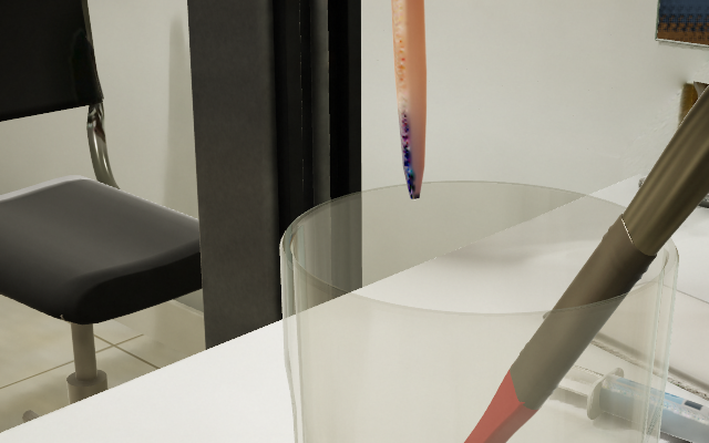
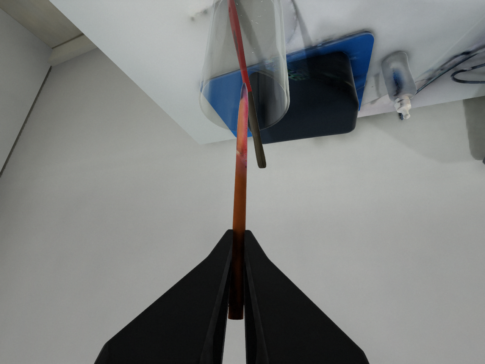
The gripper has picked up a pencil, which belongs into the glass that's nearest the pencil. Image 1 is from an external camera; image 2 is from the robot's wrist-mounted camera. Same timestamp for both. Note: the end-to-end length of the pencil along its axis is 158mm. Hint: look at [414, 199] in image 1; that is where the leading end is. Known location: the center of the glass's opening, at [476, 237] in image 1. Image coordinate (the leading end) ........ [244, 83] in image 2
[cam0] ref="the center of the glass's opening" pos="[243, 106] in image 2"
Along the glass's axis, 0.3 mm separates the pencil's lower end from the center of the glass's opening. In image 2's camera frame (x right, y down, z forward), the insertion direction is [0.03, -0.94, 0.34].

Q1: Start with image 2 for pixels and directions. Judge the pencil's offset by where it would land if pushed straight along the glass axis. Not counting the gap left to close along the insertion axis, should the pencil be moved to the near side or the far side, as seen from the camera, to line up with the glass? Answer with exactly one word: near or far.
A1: far
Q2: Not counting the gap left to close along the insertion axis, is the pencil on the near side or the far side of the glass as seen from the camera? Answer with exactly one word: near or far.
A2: near
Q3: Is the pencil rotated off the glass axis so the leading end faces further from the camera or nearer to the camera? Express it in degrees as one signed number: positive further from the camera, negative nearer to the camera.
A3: 5.0
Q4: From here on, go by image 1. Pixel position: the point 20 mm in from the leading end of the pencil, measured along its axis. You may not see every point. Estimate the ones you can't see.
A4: [412, 114]
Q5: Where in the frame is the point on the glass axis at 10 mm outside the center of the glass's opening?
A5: [477, 192]
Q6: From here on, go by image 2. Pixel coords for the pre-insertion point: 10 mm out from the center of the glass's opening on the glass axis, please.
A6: [243, 115]
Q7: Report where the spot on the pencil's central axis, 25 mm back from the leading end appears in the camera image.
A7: [243, 106]
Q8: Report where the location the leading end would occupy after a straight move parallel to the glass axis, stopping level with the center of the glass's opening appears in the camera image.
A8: [244, 82]
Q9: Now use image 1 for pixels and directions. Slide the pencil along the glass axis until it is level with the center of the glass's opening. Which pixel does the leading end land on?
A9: [414, 201]
